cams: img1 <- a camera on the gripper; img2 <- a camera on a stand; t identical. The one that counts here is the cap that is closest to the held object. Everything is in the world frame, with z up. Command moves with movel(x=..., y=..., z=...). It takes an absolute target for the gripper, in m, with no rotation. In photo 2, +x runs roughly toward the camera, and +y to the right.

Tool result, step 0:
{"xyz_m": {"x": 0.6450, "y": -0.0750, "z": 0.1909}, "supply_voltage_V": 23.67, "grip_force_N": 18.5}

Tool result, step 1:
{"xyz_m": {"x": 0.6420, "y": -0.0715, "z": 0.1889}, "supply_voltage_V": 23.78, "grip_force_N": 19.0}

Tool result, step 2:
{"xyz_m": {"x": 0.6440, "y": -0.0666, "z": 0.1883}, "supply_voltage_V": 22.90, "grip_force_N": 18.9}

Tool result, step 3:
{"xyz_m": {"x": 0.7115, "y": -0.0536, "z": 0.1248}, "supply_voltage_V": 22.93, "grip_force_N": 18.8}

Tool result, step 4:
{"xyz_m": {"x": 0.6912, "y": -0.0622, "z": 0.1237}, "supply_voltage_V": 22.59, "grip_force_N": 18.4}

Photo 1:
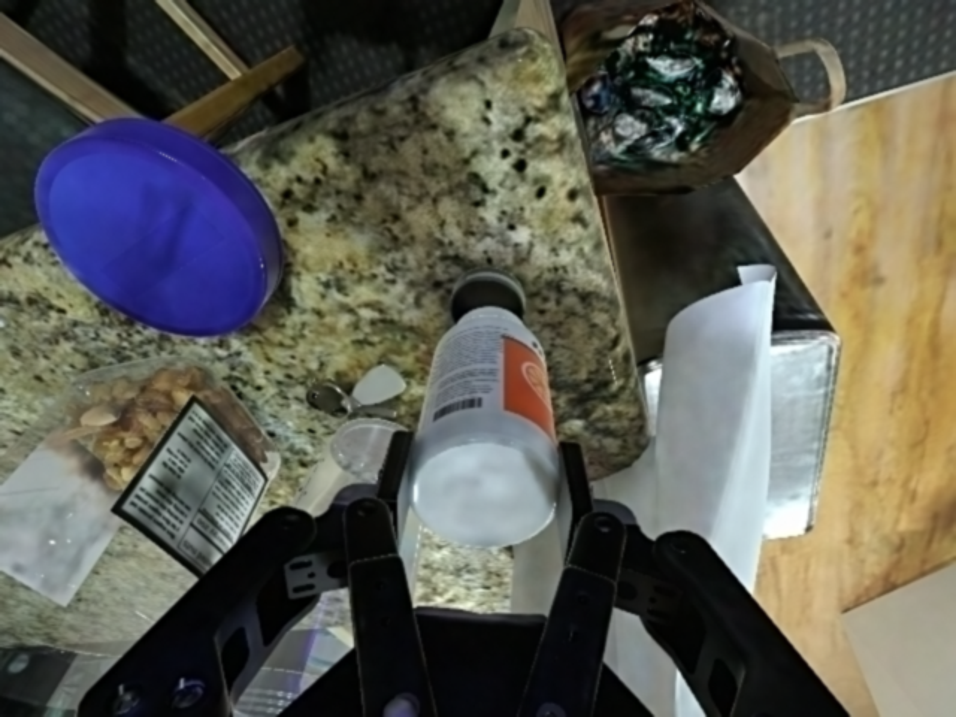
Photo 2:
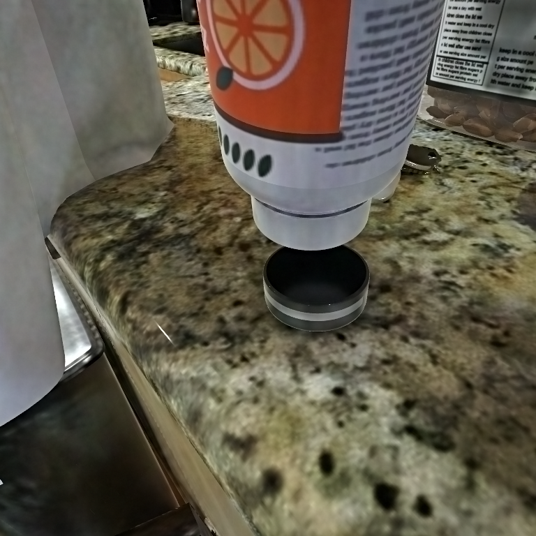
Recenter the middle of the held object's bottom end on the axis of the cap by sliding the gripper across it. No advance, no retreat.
movel(x=0.6862, y=-0.0600, z=0.1237)
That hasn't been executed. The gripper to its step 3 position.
movel(x=0.7115, y=-0.0536, z=0.1248)
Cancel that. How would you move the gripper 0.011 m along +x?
movel(x=0.7022, y=-0.0622, z=0.1237)
